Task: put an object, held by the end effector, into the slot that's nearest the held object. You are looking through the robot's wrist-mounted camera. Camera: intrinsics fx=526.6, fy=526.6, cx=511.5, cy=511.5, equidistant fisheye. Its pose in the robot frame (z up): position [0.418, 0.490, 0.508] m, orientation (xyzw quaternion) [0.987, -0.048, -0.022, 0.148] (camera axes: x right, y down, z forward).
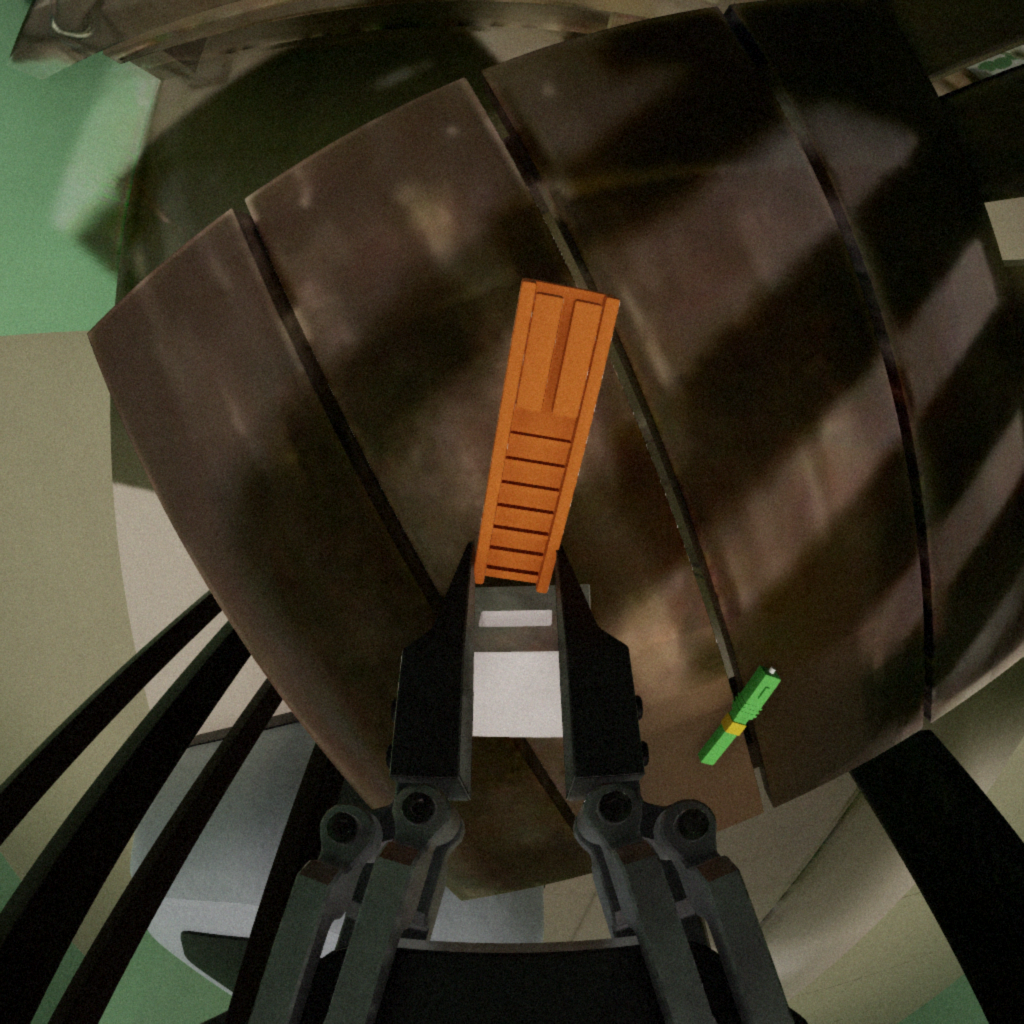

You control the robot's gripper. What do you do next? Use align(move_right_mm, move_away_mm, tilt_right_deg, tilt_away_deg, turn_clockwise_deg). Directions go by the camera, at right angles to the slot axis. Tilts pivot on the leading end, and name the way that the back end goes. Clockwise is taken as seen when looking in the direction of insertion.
align(0.2, 2.1, -15, 5, 4)
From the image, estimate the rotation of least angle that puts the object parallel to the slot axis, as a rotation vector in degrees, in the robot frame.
[-3, -3, 15]
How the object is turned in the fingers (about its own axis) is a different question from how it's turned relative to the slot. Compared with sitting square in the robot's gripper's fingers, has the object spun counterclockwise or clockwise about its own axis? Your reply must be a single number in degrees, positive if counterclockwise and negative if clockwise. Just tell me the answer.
-1.4
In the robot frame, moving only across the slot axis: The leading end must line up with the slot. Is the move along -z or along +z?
-z
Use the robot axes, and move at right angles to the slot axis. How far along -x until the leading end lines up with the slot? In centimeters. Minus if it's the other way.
0.0
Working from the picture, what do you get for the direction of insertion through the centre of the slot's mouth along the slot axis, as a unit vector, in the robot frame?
[0.00, -0.98, -0.20]
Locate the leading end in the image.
(509, 581)
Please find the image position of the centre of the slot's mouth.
(515, 618)
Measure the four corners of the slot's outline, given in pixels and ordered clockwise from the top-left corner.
(481, 611), (552, 609), (551, 625), (478, 626)
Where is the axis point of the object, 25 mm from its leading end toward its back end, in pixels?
(527, 496)
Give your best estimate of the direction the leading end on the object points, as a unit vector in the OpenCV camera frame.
[-0.16, 0.84, 0.52]
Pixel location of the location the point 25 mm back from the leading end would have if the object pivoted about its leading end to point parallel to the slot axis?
(498, 493)
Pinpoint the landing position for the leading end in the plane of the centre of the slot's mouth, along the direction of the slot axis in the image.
(515, 623)
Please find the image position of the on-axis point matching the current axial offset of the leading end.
(510, 577)
